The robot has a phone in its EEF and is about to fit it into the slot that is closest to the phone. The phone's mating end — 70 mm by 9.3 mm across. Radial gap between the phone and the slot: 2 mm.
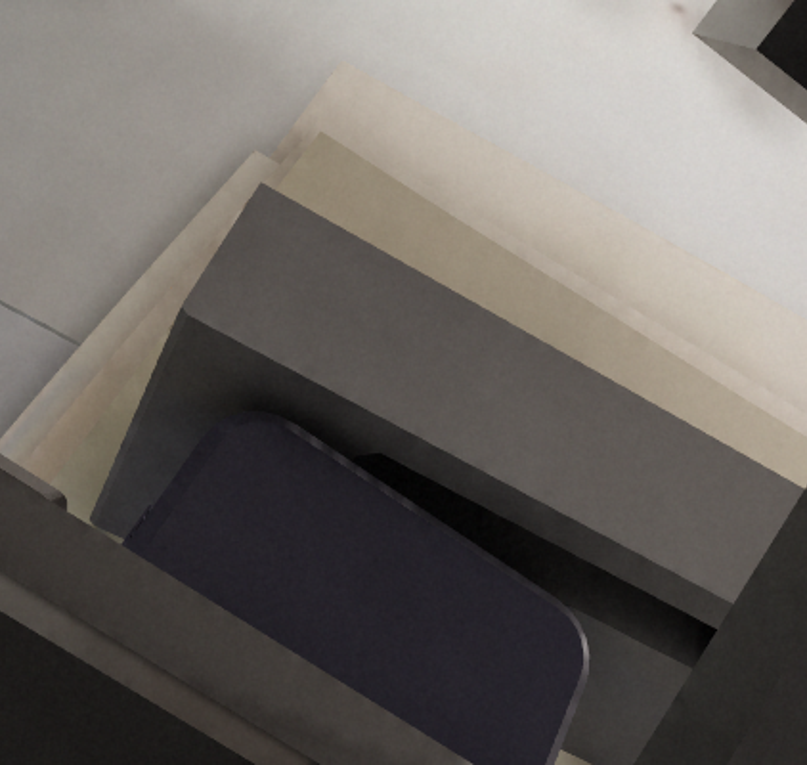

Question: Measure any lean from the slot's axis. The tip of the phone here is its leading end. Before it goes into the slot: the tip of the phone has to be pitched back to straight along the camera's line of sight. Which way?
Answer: Away from the lens
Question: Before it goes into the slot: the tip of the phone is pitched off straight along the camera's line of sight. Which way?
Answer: Toward the lens
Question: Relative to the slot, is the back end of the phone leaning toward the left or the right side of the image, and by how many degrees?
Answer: Toward the left side, 9 degrees
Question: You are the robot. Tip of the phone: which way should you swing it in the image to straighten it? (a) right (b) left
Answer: b
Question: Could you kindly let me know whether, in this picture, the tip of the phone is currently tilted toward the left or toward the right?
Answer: The tip is tilted toward the right.
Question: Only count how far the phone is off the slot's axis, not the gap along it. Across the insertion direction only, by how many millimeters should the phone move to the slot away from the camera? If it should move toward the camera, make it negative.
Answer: +8.4 mm
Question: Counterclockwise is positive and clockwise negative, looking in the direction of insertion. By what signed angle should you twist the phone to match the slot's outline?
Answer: +3°
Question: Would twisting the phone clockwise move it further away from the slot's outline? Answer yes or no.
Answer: Yes
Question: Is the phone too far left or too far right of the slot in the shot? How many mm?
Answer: Left, 21.8 mm
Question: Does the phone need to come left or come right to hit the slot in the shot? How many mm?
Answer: Right, 21.8 mm
